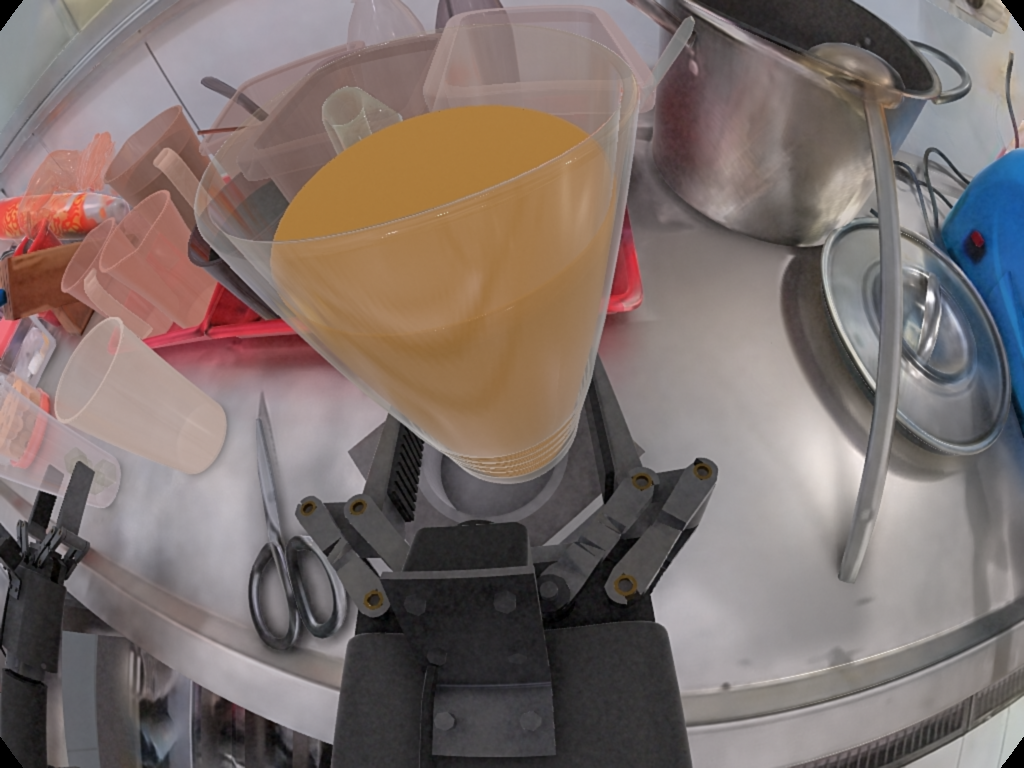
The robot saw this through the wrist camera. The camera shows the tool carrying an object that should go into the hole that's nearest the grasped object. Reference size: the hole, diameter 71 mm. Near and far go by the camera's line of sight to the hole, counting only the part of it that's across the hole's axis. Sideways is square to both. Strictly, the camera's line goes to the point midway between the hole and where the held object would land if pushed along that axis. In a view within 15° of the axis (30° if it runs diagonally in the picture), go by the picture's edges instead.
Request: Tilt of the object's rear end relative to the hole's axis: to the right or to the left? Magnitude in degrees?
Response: 1° right
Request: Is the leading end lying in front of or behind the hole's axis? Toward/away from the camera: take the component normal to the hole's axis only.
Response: Behind
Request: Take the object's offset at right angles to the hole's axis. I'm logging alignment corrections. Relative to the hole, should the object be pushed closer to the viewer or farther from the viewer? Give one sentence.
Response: It should be pushed closer to the viewer.
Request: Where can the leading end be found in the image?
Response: (509, 419)
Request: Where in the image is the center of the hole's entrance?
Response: (487, 447)
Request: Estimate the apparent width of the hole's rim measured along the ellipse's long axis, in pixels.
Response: 138
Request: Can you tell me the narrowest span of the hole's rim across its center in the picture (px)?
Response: 129
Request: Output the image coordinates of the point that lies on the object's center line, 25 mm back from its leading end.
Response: (502, 397)
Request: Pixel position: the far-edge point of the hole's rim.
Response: (462, 391)
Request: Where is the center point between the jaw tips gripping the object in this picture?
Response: (500, 364)
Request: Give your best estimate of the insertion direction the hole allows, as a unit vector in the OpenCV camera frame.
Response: [0.14, 0.45, 0.88]
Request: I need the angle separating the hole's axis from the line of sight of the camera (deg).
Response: 21
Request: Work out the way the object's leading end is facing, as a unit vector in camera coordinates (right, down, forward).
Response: [0.13, 0.45, 0.88]
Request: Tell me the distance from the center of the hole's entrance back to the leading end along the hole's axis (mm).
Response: 14.8
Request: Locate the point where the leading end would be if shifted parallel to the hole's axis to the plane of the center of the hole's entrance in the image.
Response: (513, 430)
